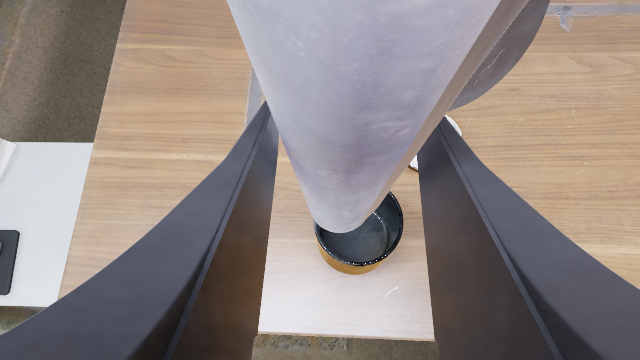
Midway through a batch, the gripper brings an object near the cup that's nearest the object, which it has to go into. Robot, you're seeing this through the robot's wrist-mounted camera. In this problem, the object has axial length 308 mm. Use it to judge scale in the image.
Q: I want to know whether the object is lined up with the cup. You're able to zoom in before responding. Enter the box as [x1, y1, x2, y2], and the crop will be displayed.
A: [220, 60, 490, 330]
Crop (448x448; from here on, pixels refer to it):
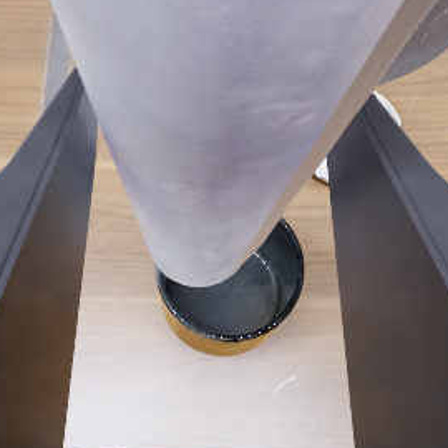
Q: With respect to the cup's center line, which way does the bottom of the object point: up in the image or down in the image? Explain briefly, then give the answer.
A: Bottom at [198, 235]
50 mm back along its center line: [201, 214]
If it were straight, that would be at [200, 201]
The difference has a component of 13.0 px down in the image
At about 2.56 px/mm, that's 13.0 / 2.56 = 5.1 mm
Its back end leans asin(5.1 / 50) = 6° that way, so its bottom points up in the image
Answer: Up
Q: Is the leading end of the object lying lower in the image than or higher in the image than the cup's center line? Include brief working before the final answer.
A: Bottom at [198, 235], cup at [229, 265]
Gap along the axis ≈ 116.7 mm
Pushed straight in, it lands at [195, 285]
Its miss has a component of 20.1 px down in the image
Scale that way ≈ 1.62 px/mm
Offset = 20.1 / 1.62 = 12.4 mm
Answer: Lower
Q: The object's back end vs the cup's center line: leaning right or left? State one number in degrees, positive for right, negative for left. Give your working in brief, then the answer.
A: Bottom at [198, 235]
50 mm back along its center line: [201, 214]
If it were straight, that would be at [200, 201]
The difference has a component of 0.7 px right
At about 2.68 px/mm, that's 0.7 / 2.68 = 0.3 mm
Its back end leans asin(0.3 / 50) = 0° that way
Answer: 0
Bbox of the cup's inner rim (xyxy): [160, 199, 298, 335]
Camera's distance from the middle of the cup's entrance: 42.1 cm
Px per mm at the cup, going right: 1.6
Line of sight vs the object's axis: 9°
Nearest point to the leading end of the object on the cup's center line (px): [244, 208]
